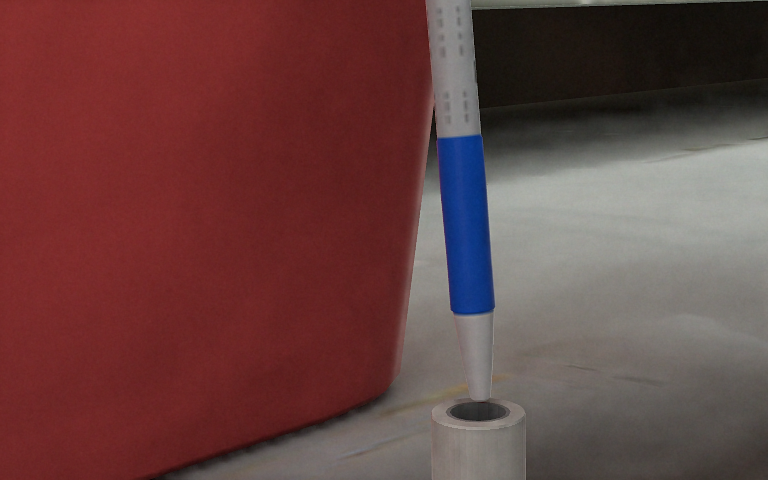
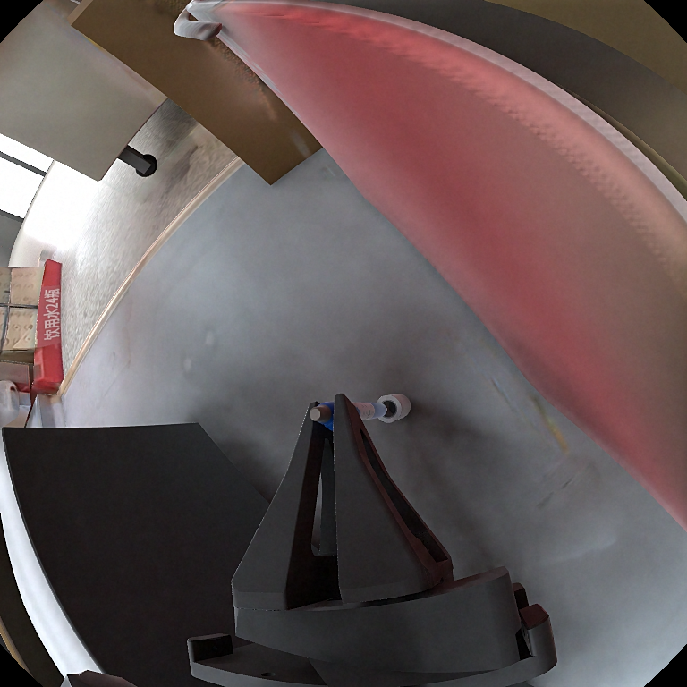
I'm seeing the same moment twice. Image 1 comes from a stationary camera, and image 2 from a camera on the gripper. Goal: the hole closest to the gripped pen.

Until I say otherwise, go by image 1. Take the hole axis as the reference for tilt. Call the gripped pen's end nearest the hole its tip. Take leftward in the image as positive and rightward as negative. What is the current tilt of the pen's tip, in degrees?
-3.9°
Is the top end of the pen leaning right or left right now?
Left
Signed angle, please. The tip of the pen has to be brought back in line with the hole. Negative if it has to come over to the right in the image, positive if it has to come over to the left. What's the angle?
3.9°
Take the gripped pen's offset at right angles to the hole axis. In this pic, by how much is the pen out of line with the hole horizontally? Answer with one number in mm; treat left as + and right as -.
-0.7 mm
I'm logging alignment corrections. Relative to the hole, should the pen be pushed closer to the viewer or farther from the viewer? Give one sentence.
It should be pushed farther from the viewer.
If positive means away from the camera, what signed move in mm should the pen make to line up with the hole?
+1.9 mm
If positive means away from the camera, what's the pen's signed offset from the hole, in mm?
-1.9 mm
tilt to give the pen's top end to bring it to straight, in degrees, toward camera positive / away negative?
+4.2°
